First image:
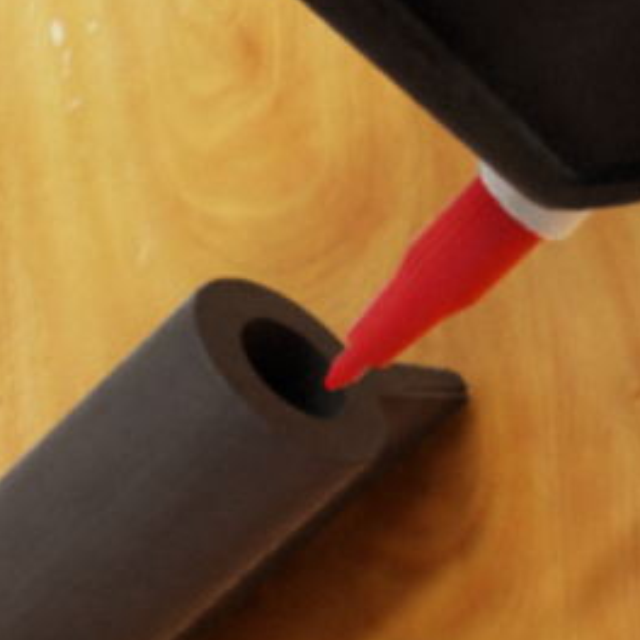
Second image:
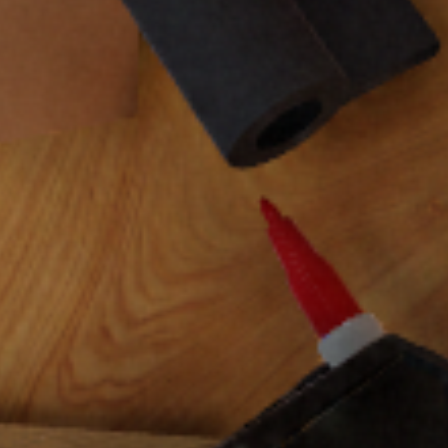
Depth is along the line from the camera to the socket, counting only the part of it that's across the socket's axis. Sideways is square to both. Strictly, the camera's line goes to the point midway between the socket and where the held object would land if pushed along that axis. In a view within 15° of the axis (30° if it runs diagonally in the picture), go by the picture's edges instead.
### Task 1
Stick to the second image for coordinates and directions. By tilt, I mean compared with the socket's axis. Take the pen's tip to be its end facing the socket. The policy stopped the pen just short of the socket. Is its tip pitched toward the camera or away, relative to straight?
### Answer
Its tip is pitched away from the camera.
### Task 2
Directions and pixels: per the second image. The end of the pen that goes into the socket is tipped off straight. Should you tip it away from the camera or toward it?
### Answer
toward
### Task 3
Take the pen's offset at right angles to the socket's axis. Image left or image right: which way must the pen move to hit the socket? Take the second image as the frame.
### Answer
Image right
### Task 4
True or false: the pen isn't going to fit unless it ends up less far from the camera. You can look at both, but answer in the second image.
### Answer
True
